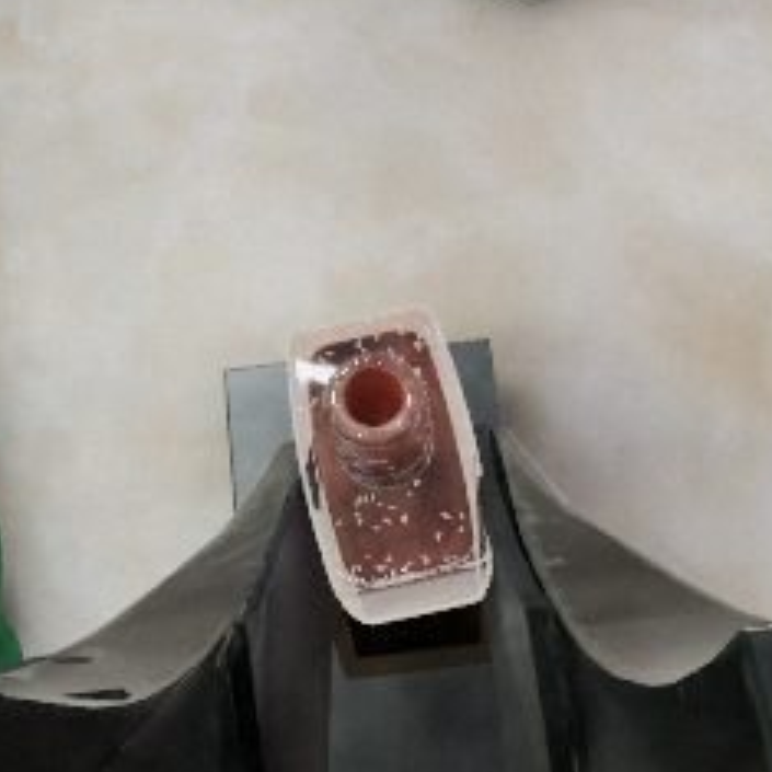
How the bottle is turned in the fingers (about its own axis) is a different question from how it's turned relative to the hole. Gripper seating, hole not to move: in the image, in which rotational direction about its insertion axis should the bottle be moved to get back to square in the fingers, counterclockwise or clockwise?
Clockwise

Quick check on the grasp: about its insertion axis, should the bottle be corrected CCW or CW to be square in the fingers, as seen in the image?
CW

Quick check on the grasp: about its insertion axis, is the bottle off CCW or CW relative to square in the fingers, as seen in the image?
CCW

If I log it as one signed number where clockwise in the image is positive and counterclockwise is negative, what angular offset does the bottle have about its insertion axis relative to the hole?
-5.0°

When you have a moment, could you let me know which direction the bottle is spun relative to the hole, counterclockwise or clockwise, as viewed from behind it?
Counterclockwise

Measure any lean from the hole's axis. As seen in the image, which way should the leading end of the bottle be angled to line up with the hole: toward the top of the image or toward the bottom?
top

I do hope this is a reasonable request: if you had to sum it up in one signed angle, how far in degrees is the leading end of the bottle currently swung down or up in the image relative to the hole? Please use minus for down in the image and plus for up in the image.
-3.1°

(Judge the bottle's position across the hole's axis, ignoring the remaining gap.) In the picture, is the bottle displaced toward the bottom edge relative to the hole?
No

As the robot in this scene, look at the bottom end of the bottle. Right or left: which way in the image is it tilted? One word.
right
